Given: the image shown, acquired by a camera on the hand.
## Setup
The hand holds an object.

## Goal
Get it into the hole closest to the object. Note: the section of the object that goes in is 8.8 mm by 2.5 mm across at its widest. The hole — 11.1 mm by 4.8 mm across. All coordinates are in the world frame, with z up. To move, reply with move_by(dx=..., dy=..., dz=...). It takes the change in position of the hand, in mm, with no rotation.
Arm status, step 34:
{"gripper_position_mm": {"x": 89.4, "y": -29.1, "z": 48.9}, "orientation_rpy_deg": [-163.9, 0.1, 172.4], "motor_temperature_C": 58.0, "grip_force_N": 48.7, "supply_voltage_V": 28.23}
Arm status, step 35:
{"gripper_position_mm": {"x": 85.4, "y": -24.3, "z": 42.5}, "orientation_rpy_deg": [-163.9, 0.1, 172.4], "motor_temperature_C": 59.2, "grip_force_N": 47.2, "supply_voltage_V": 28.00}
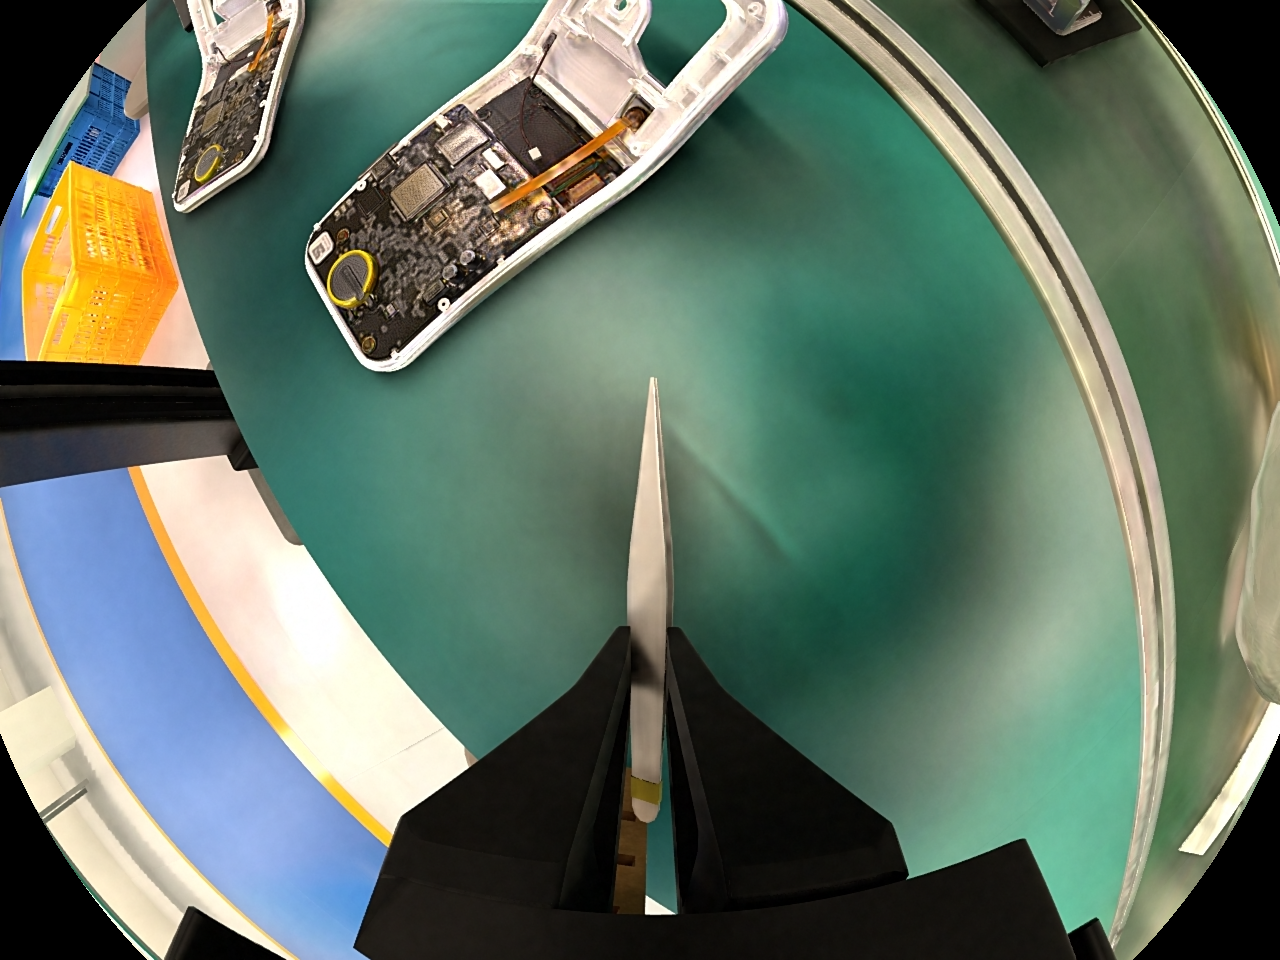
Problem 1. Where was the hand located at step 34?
{"x": 89.4, "y": -29.1, "z": 48.9}
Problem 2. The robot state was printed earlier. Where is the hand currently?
{"x": 85.4, "y": -24.3, "z": 42.5}
